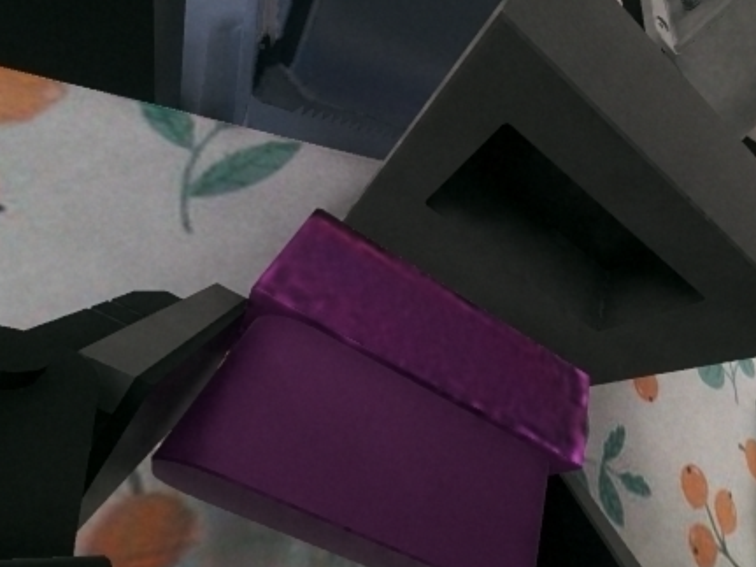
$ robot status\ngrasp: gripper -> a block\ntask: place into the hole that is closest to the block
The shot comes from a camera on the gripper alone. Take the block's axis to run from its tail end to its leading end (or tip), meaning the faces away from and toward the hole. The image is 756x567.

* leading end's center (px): (430, 331)
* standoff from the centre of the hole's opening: 34.0 mm
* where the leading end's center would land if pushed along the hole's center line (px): (478, 221)
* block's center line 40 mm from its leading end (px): (348, 536)
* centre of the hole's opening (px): (561, 249)

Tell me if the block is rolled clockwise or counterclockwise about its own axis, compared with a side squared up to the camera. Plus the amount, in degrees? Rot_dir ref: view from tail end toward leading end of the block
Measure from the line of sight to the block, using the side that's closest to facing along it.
clockwise, 16.6 degrees
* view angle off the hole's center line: 49.2 degrees

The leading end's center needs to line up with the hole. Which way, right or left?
right

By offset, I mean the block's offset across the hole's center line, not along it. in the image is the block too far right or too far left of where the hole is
too far left

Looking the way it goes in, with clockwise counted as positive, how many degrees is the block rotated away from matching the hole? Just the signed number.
-4.5

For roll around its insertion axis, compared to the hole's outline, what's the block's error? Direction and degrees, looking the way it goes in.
Counterclockwise 4.5°
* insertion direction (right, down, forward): [0.31, -0.76, 0.56]

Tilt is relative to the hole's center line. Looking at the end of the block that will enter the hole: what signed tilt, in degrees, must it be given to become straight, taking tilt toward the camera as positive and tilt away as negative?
6.9°
